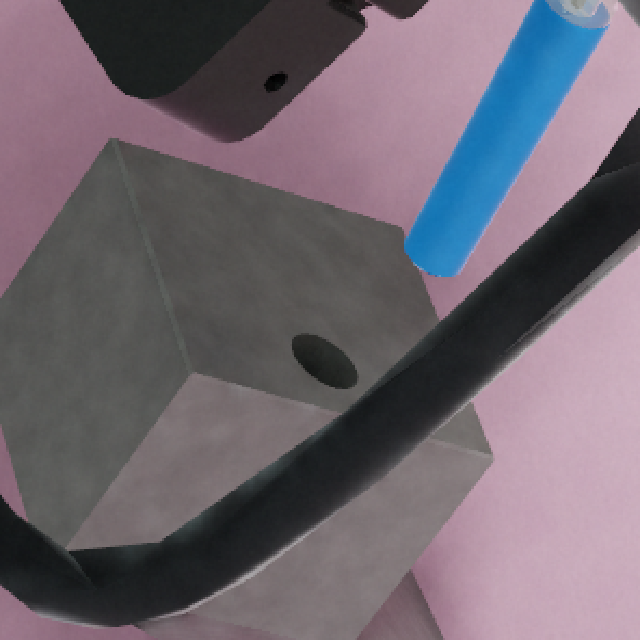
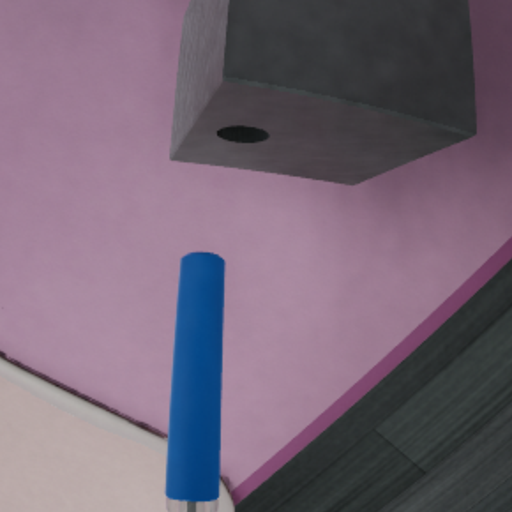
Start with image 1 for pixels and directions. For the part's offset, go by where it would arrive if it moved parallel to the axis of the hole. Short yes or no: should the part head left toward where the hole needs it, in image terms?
Yes

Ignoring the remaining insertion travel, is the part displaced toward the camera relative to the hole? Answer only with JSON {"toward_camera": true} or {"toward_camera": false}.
{"toward_camera": true}

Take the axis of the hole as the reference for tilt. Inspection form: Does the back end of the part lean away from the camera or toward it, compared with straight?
The back end leans 7° toward the camera.

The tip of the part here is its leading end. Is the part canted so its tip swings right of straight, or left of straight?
Right
